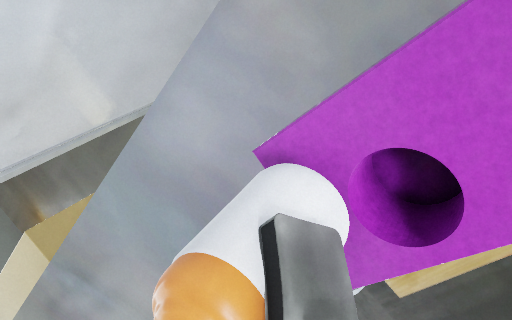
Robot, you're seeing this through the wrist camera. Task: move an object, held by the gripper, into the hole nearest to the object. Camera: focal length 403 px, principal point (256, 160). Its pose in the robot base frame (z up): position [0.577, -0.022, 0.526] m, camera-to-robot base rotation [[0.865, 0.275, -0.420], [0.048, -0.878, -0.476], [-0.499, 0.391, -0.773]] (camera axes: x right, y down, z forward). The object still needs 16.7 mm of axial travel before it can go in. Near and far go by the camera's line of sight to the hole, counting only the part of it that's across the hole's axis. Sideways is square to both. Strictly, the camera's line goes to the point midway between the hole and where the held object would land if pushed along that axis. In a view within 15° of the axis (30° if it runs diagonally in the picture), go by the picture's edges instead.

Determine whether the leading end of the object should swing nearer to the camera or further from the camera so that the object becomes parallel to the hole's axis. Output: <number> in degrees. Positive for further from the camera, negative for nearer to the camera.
0
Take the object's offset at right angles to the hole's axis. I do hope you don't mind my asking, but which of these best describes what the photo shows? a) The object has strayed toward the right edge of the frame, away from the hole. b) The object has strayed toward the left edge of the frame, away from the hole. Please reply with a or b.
b
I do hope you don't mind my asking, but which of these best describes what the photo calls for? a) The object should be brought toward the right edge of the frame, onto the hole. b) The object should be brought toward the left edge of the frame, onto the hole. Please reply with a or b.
a
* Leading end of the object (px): (299, 209)
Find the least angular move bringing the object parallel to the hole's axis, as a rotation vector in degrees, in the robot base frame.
[0, 0, 0]
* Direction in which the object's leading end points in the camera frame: [0.49, -0.39, 0.78]
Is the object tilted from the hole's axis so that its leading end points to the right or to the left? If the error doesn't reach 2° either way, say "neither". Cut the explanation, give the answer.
neither
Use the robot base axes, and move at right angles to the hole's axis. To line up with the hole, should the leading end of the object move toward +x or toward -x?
+x
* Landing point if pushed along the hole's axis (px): (318, 186)
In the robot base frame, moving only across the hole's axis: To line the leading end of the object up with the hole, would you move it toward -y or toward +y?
+y
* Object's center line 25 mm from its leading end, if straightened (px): (261, 254)
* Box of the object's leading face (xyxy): [254, 162, 349, 253]
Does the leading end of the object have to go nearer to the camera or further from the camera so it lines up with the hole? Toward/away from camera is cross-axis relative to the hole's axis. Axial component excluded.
Nearer
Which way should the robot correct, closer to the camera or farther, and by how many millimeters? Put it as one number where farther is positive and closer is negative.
-13.6 mm
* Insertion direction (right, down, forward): [0.50, -0.39, 0.77]
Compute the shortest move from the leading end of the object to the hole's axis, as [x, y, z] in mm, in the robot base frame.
[27.8, 5.1, 0.0]
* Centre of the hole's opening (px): (401, 199)
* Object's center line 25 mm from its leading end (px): (262, 254)
